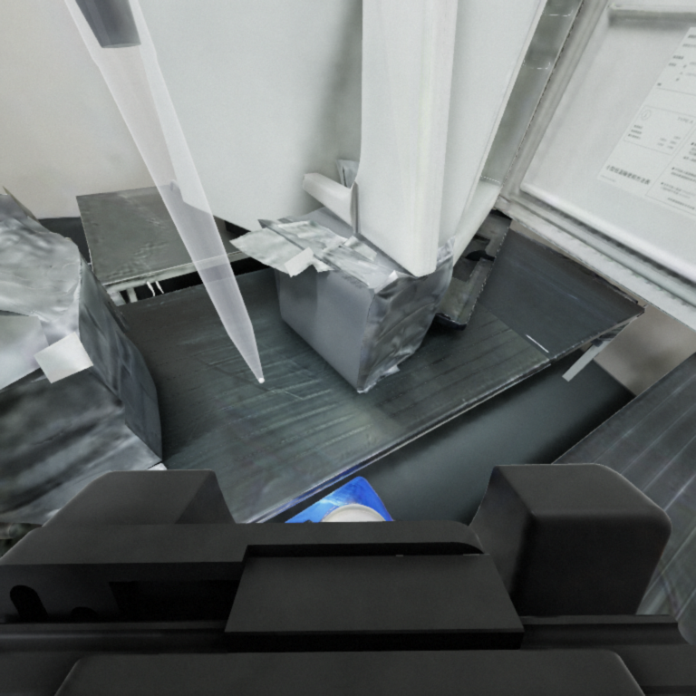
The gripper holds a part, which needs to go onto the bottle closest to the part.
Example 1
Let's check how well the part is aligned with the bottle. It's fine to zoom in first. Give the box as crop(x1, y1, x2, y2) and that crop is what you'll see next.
crop(250, 450, 450, 650)
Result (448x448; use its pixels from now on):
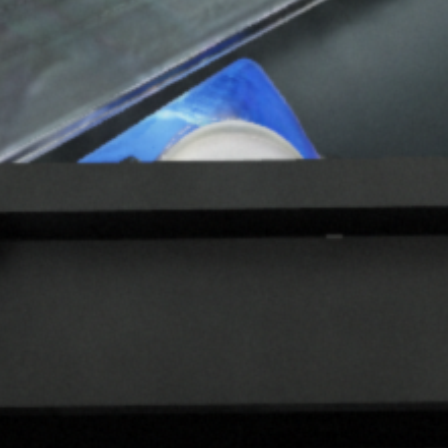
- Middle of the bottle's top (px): (218, 186)
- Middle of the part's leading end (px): (233, 224)
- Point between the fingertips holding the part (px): (226, 173)
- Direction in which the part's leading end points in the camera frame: [0.01, 0.40, 0.92]
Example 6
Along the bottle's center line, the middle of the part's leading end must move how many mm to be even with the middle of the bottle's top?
Can't tell exactly when looking along the axis: about 6 to 27 mm. A look from the side would settle it.
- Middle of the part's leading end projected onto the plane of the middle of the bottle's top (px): (227, 236)
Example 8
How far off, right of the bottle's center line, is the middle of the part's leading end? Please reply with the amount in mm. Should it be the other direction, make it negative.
+2.1
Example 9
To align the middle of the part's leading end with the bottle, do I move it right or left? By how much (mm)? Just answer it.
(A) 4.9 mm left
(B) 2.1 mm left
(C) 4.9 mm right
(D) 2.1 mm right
B
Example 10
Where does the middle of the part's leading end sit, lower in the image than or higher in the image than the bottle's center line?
Lower
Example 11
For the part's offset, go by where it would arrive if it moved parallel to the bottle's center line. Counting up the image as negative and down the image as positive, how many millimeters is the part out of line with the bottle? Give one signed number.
+10.2 mm
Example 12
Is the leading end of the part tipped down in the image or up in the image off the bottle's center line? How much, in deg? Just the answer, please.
Up, 19°
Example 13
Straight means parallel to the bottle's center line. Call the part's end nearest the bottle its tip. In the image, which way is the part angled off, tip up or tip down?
Tip up
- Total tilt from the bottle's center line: 20°
